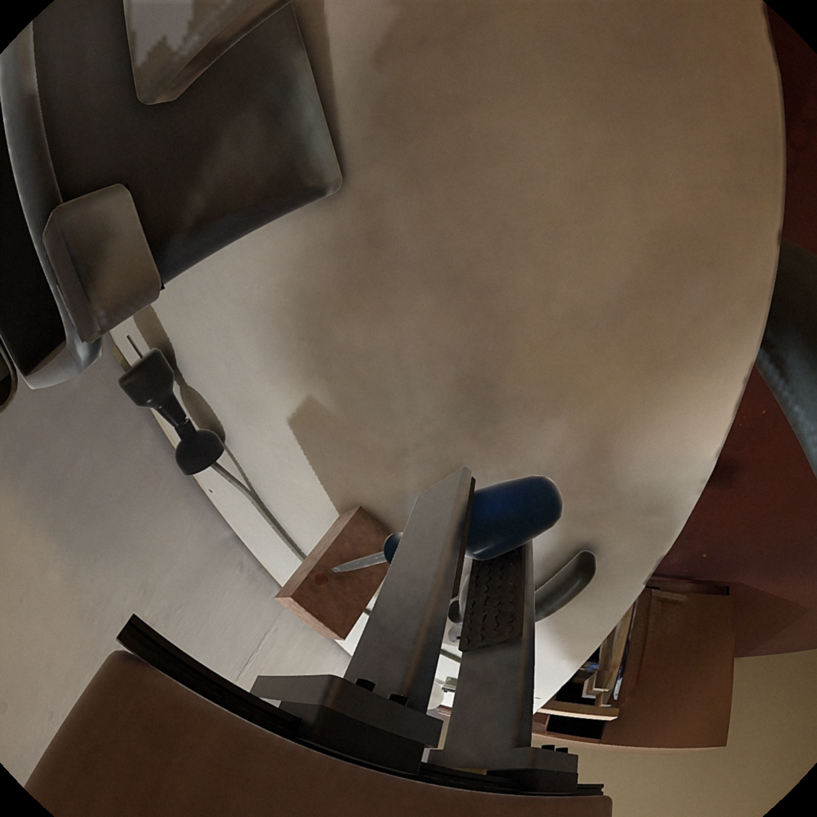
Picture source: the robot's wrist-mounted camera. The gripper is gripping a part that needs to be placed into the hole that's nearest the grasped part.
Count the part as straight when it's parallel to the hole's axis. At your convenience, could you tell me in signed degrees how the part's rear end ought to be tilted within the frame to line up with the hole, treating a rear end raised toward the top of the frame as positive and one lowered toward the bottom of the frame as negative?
-2°
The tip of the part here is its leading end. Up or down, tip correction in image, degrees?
Up 2°
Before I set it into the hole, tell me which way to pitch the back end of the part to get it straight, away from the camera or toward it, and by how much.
Toward the camera by 2°
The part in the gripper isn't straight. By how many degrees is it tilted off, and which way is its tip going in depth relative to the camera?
2°, tip toward the camera
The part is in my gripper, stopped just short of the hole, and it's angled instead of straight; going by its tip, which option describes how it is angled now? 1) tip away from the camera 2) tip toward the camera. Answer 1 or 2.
2
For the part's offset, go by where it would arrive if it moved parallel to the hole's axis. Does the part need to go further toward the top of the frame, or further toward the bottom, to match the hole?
Further toward the bottom
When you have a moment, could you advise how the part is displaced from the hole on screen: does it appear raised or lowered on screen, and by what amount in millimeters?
Raised, 4 mm
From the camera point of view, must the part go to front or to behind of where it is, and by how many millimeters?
To front, 9 mm
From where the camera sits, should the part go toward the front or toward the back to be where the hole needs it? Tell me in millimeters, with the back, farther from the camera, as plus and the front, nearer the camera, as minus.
-9 mm
